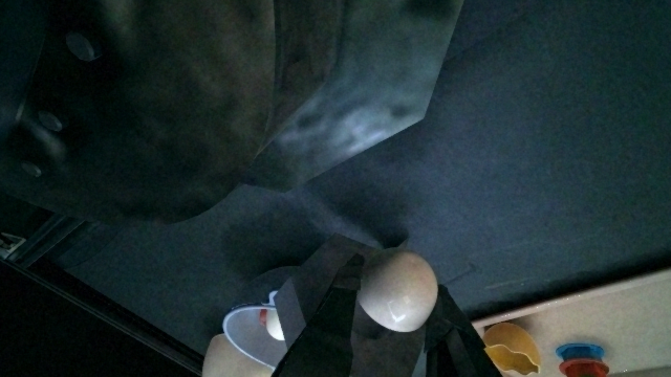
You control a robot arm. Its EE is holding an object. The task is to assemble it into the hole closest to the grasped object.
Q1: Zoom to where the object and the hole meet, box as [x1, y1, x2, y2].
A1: [280, 177, 480, 377]
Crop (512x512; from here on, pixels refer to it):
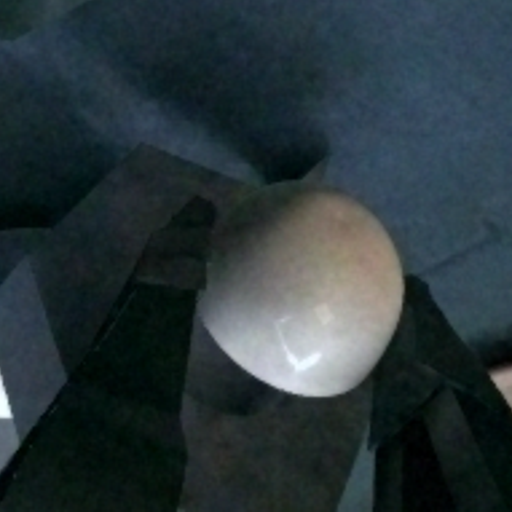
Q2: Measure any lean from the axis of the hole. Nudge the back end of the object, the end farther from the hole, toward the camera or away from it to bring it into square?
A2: Away from it
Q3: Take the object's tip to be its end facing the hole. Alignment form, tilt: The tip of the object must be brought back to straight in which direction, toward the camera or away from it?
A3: The tip must be brought back 4° toward the camera.
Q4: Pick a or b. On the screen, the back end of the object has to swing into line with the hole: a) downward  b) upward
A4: a
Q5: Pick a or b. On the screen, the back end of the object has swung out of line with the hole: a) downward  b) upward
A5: b
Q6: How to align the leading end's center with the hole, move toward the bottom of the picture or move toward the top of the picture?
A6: Up
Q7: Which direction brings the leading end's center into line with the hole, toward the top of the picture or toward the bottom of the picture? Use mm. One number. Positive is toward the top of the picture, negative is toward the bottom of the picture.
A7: 5
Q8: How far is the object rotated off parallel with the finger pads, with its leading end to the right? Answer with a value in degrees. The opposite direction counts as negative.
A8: 4
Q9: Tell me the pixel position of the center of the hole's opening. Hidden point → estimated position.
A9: (220, 319)
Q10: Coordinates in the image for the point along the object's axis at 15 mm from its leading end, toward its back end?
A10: (315, 258)
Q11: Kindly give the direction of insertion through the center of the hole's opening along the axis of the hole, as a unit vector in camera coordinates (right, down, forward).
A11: [-0.46, 0.62, 0.63]
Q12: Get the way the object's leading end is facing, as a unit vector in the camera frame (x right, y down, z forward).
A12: [-0.28, 0.76, 0.59]
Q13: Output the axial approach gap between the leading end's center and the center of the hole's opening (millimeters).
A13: 19 mm
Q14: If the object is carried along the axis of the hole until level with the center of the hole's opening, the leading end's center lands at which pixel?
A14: (232, 340)
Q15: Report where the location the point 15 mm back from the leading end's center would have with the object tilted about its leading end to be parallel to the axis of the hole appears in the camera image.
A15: (330, 270)
